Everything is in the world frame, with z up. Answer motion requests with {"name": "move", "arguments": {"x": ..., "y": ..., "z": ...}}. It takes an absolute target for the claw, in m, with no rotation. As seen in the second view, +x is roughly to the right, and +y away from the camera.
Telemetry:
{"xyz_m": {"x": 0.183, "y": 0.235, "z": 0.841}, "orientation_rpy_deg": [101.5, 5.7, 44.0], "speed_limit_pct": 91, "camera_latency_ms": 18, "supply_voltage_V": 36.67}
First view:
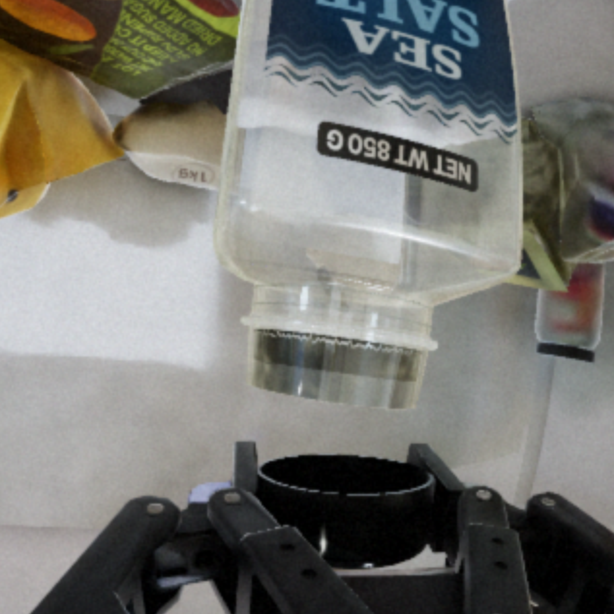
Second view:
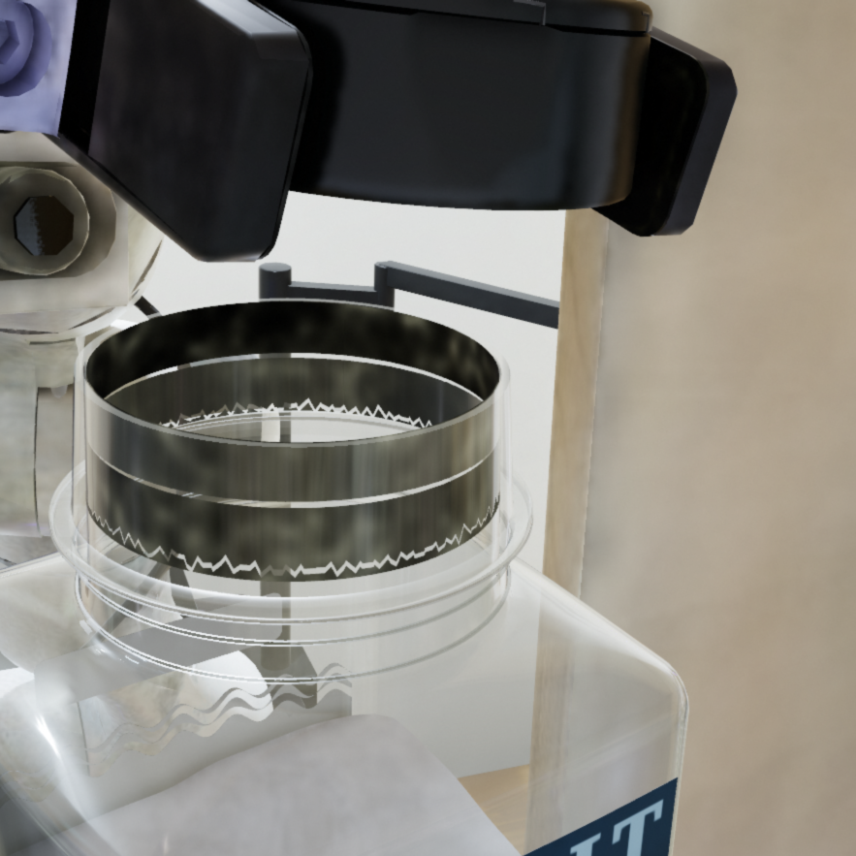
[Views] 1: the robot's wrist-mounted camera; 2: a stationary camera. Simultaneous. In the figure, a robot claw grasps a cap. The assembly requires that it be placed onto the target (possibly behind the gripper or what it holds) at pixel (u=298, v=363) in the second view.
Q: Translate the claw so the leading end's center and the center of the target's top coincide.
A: {"name": "move", "arguments": {"x": 0.174, "y": 0.232, "z": 0.818}}

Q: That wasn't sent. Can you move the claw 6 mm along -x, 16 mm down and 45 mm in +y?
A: {"name": "move", "arguments": {"x": 0.177, "y": 0.280, "z": 0.825}}

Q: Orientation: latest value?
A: [101.5, 5.7, 44.0]
